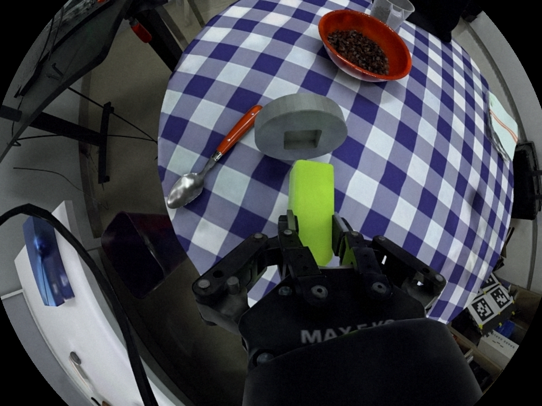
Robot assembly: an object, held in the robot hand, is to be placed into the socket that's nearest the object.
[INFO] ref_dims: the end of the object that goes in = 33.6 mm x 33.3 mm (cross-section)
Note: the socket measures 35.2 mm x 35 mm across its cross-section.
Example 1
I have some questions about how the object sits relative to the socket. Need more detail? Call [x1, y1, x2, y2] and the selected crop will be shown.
[240, 120, 400, 280]
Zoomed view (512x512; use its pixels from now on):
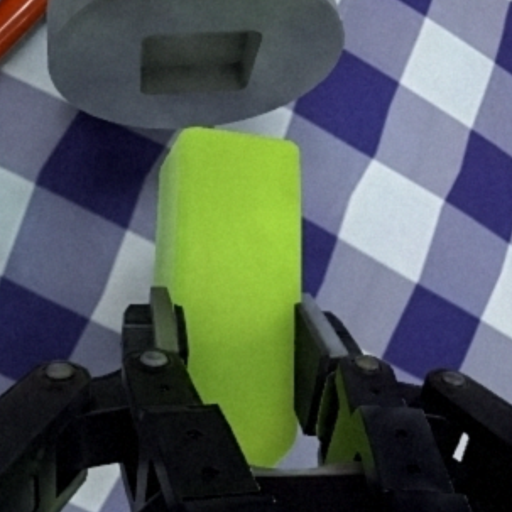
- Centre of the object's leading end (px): (226, 152)
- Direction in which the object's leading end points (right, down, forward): [0.07, -0.98, 0.21]
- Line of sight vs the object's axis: 67 deg
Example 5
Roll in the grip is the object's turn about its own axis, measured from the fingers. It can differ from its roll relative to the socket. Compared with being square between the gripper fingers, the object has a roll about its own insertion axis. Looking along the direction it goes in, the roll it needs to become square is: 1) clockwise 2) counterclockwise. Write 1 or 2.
2
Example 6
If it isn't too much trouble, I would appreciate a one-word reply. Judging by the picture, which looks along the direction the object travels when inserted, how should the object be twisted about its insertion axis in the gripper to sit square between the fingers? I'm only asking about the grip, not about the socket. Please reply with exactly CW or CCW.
CCW
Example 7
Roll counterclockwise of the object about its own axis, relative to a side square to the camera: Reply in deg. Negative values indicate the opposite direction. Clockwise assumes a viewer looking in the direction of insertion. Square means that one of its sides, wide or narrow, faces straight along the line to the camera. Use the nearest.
-17
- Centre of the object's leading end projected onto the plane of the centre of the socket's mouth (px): (212, 64)
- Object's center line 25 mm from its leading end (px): (225, 236)
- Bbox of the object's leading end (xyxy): [159, 121, 300, 177]
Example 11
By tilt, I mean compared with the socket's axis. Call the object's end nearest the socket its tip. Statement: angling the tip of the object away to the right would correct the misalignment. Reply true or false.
false
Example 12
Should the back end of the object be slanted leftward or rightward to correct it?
It should be slanted rightward.
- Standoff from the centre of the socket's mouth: 29.8 mm
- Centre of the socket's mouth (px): (198, 64)
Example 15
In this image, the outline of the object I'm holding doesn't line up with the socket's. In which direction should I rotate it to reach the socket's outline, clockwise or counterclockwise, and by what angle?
Counterclockwise, 9°.
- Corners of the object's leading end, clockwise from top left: (184, 121), (300, 139), (260, 177), (159, 165)
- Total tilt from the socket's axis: 8 deg
